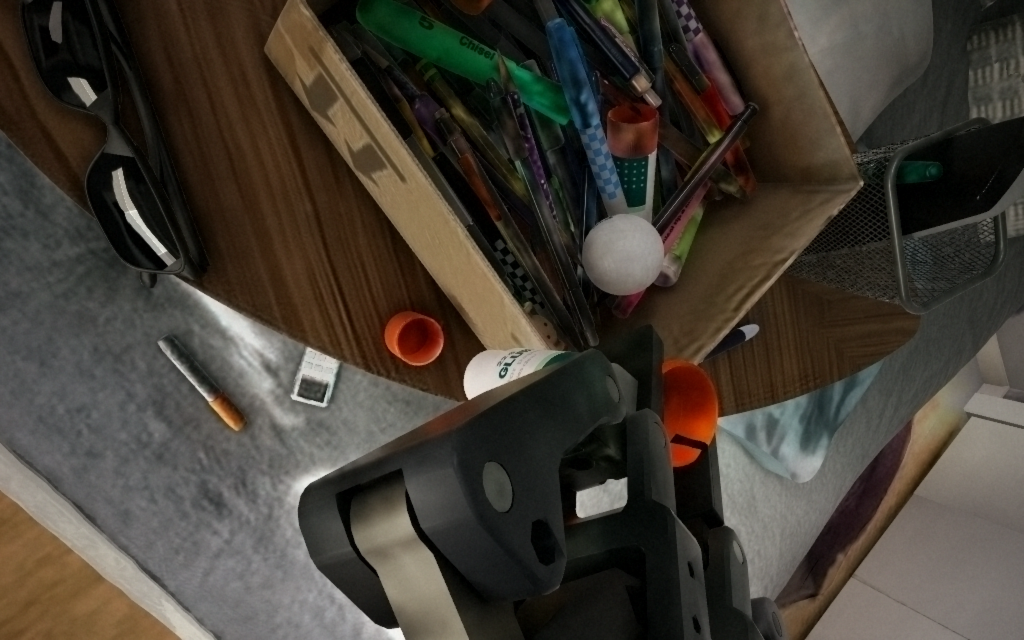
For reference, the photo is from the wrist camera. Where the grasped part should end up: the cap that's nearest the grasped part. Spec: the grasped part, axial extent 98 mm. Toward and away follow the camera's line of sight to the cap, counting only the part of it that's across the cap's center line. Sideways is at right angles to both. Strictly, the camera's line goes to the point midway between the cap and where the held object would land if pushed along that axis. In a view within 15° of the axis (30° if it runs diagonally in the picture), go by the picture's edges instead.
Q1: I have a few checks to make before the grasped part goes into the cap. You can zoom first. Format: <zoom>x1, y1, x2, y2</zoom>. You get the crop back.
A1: <zoom>290, 270, 510, 490</zoom>
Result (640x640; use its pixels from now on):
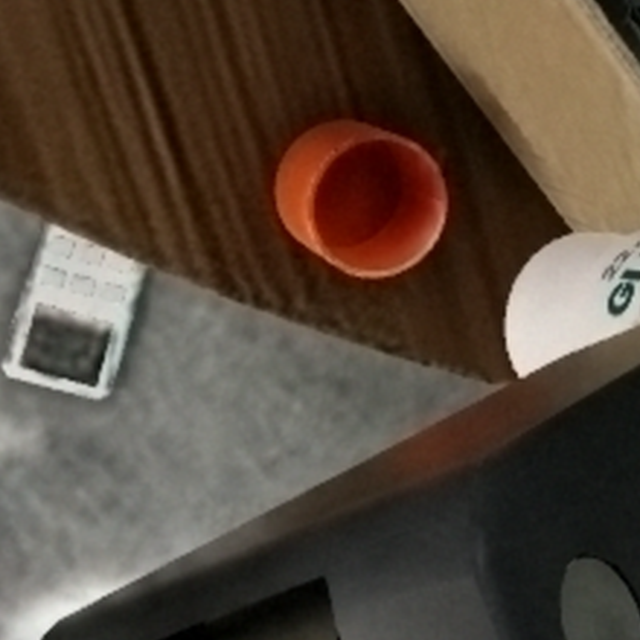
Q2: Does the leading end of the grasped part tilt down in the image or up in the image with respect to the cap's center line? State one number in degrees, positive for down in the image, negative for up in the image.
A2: +8.4
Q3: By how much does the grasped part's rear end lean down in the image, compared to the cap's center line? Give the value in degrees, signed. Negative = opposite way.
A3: -8.4
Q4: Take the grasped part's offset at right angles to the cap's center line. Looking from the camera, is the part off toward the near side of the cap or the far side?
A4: Near side
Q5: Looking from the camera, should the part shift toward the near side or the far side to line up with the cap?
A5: Far side
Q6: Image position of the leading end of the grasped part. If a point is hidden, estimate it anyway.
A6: (586, 322)
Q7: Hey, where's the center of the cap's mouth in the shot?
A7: (378, 205)
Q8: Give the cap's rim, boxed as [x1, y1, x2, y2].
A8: [313, 140, 441, 270]
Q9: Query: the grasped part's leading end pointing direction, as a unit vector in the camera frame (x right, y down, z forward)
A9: [-0.51, 0.00, 0.86]
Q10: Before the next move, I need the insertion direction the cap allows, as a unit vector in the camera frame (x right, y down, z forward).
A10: [-0.43, -0.12, 0.90]
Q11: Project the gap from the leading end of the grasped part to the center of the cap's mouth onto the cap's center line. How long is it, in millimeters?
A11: 103.8 mm
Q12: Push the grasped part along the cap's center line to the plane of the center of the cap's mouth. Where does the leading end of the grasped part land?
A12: (356, 202)
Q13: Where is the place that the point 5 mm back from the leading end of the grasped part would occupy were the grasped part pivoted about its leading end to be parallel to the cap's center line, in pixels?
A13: (601, 330)
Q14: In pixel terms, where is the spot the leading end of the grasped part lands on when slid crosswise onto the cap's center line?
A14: (614, 326)
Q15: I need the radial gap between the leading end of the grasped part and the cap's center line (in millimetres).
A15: 4.1 mm
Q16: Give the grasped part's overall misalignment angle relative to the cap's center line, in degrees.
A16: 8.6 degrees
